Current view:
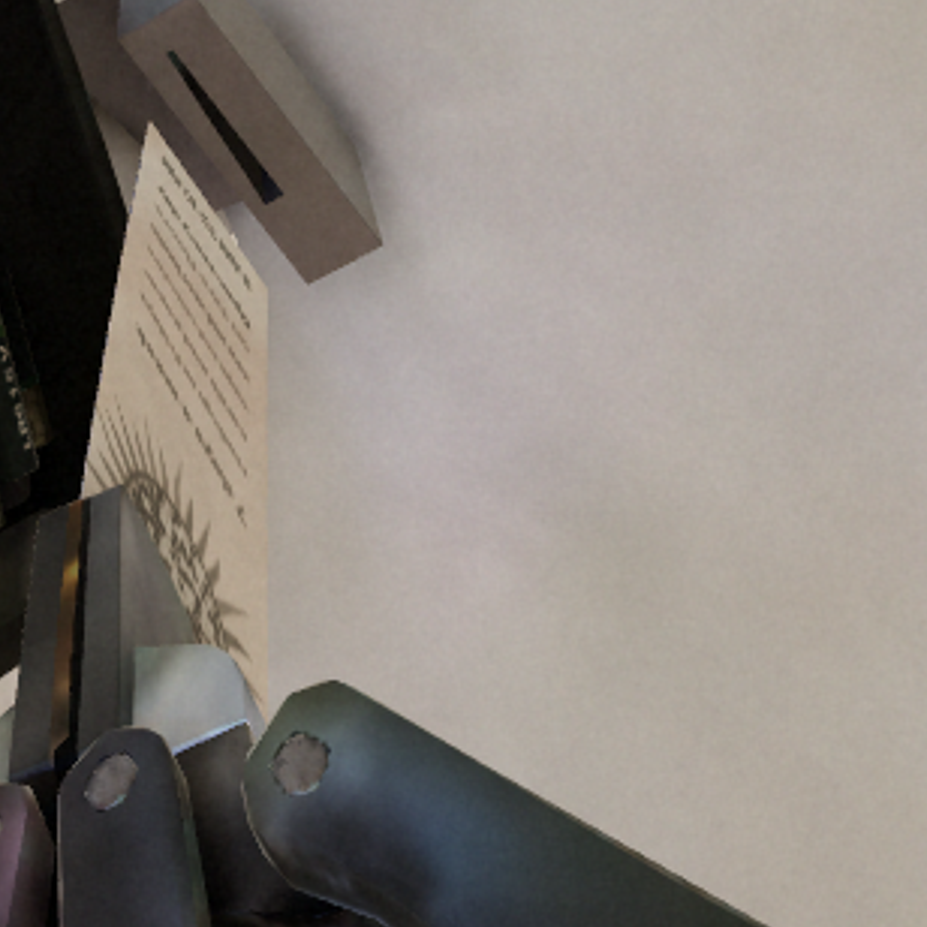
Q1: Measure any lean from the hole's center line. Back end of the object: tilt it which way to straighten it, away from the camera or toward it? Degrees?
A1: Away from the camera, 15°
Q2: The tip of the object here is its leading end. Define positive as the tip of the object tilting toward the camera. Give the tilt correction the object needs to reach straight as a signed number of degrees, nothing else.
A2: 15
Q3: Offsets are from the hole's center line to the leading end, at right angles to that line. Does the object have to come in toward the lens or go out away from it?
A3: in
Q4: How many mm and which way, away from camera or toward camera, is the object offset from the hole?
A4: 1.5 mm away from the camera.
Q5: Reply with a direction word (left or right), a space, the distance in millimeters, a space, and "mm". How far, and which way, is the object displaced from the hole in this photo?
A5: left 6.6 mm
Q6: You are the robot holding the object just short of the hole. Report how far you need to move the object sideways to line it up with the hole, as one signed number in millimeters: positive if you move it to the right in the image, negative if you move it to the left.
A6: +6.6 mm
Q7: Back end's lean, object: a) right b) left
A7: b
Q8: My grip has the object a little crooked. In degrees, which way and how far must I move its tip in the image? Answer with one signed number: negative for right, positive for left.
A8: 3°
